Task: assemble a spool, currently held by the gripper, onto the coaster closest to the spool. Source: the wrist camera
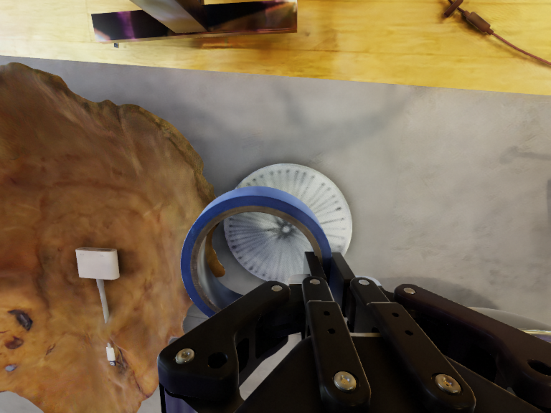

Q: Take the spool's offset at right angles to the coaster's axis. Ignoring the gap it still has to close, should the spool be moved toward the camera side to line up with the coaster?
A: Yes
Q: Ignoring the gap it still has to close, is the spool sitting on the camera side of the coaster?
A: No
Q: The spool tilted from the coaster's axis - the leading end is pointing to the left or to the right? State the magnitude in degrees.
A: left, 7°
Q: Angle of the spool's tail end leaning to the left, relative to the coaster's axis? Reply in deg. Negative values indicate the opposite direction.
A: -7
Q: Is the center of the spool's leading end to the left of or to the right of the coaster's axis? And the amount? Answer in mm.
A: left, 14.3 mm
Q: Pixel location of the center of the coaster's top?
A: [285, 229]
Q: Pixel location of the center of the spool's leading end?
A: [258, 252]
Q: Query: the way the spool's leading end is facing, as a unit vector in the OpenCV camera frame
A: [0.00, -0.30, 0.95]
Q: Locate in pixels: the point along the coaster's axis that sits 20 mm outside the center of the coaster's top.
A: [283, 239]
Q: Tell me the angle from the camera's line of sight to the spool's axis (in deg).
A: 27°
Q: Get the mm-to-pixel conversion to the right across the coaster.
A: 1.2
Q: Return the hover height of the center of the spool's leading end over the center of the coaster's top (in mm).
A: 33.4 mm
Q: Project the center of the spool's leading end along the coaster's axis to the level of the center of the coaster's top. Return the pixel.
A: [265, 233]
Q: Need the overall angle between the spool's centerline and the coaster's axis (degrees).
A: 7°
